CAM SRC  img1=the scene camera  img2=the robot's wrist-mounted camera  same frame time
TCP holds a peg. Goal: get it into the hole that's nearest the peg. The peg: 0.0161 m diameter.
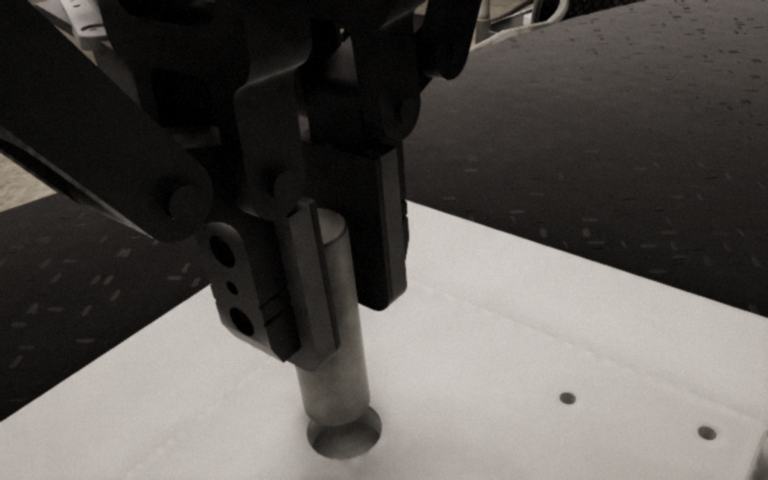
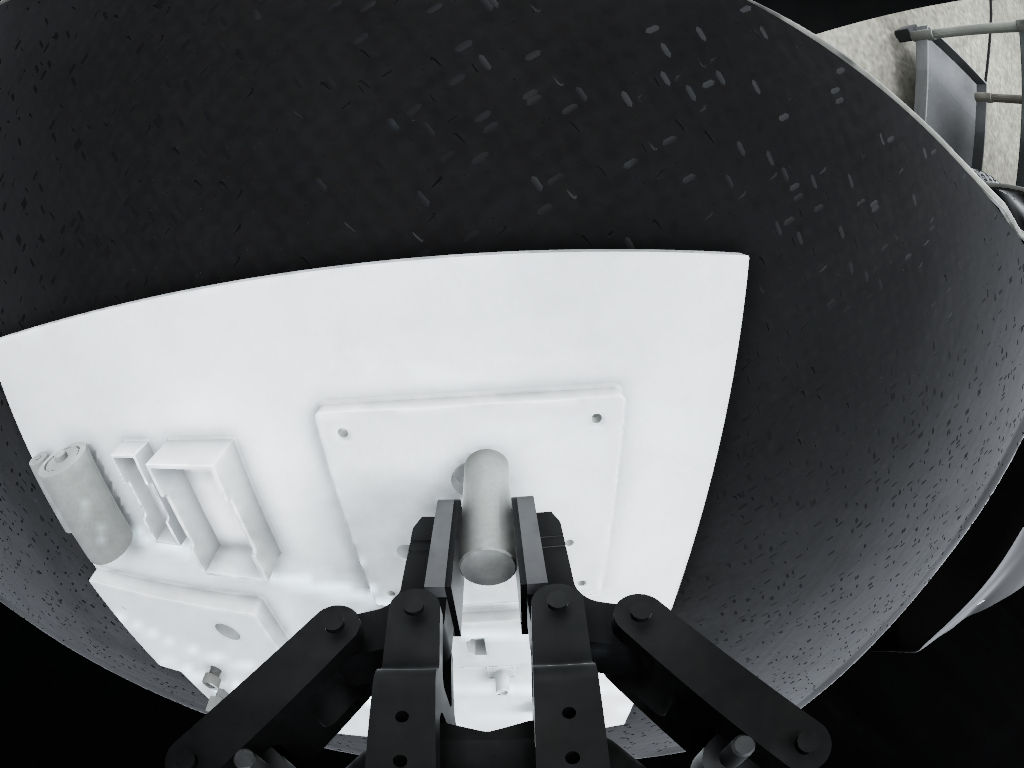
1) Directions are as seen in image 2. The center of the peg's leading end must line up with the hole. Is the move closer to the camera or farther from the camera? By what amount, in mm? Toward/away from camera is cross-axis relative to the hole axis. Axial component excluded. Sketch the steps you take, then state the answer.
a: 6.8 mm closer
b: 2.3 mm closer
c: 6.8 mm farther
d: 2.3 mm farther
Image 2: leading end at (486, 466), hole at (474, 480)
Image 1: leading end at (337, 401), hole at (344, 428)
Let g be the gap along the axis, d the offset away from image 2's camera, and s the offset to the right in image 2
s ≈ 4.6 mm
In image 2 it looks -5.1 mm out along the axis: 0.61 g + 0.79 d - 0.02 s = -5.1
In image 1 it looks 6.5 mm out along the axis: 0.67 g - 0.57 d + 0.47 s = 6.5
Solving: g = 0.7 mm, d = -6.8 mm
Answer: c
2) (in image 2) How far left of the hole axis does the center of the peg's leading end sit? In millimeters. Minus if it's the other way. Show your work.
Leading end at (486, 466), hole at (474, 480)
Gap along the axis ≈ 0.6 mm
Pushed straight in, it lands at (486, 465)
Its miss has a component of 12.4 px right
Scale that way ≈ 2.71 px/mm
Offset = 12.4 / 2.71 = 4.6 mm
Answer: -4.6
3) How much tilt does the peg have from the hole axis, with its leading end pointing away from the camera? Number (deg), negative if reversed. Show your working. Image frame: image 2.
If it were straight, the peg would be seen about 36° from end-on
It's seen about 35° from end-on
Its back end leans 36 - 35 = 1° closer to the camera, so its leading end points farther from the camera
Answer: 1
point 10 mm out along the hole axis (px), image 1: (340, 397)
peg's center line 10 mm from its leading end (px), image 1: (332, 371)
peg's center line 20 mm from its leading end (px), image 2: (487, 501)
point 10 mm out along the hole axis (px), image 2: (474, 497)
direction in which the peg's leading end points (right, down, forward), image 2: [-0.05, -0.41, 0.91]
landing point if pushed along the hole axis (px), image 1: (337, 403)
